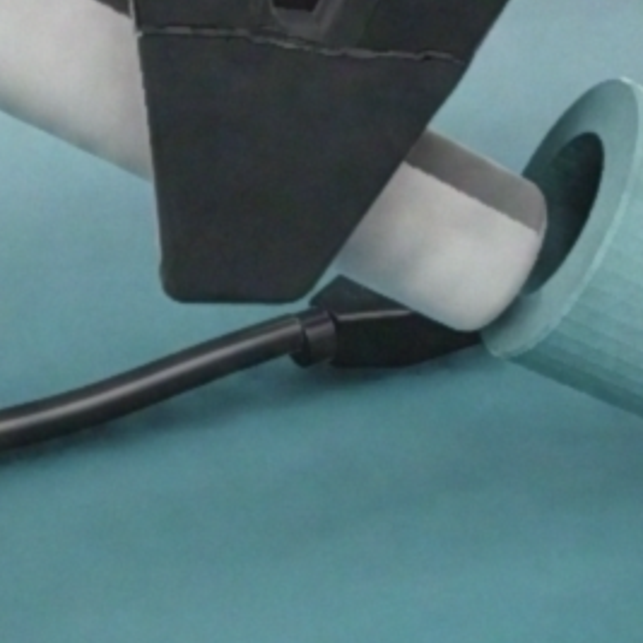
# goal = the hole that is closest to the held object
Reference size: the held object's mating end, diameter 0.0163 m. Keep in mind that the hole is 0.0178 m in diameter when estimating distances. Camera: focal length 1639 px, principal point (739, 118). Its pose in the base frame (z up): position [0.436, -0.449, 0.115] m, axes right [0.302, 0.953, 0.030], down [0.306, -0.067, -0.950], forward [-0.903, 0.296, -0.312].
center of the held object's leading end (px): (507, 262)
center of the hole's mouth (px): (554, 212)
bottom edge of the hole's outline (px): (515, 296)
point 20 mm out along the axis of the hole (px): (371, 125)
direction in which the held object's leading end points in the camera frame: [0.77, 0.46, 0.44]
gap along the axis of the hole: 1.3 mm
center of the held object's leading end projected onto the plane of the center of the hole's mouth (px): (518, 267)
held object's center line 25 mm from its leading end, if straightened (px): (272, 155)
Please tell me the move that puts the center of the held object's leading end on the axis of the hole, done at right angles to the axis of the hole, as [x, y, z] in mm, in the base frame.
[0.9, 3.5, 5.8]
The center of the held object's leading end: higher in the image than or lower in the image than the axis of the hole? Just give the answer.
lower
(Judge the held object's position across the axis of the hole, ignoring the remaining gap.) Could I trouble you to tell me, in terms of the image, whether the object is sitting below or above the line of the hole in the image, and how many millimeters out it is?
Below, 6.3 mm
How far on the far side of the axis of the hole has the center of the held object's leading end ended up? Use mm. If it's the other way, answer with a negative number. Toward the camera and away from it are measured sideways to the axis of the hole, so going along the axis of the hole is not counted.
2.6
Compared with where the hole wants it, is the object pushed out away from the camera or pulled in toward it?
Pushed out
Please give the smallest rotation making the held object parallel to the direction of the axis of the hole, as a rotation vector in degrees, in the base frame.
[3, -1, -1]
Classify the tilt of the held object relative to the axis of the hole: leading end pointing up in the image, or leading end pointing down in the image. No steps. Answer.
down
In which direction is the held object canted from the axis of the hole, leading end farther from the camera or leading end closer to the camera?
farther
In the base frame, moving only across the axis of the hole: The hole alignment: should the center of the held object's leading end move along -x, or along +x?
+x
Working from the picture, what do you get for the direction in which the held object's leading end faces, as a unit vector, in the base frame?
[-0.02, 0.83, -0.56]
